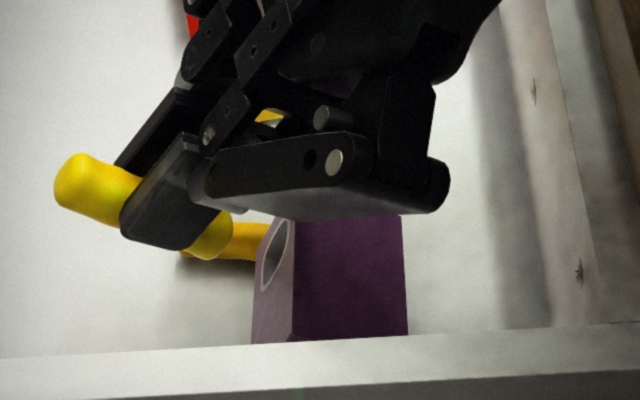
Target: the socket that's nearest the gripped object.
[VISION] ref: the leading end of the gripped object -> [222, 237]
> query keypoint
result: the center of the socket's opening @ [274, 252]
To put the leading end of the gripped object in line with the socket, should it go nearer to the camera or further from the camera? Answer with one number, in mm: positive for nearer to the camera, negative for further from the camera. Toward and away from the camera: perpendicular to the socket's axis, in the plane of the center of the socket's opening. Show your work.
Leading end at [222, 237], socket at [274, 252]
Gap along the axis ≈ 14.7 mm
Pushed straight in, it lands at [270, 253]
Its miss has a component of 3.3 px further from the camera
Scale that way ≈ 0.86 px/mm
Offset = 3.3 / 0.86 = 3.8 mm
Final answer: 3.8

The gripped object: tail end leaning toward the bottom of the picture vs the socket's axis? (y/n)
no

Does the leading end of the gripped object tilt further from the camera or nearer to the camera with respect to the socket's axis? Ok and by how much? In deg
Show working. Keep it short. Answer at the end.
If it were straight, the gripped object would be seen about 78° from end-on
It's seen about 58° from end-on
Its tail end leans 78 - 58 = 20° nearer to the camera, so its leading end points further from the camera
Final answer: 20° further

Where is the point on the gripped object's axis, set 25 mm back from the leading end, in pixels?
[149, 209]

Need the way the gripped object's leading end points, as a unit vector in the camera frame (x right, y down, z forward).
[0.76, 0.32, 0.57]

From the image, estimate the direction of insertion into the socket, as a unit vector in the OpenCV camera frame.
[0.91, 0.32, 0.26]

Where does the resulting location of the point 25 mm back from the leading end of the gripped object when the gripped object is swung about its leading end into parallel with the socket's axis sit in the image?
[139, 208]

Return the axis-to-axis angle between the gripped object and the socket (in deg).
20
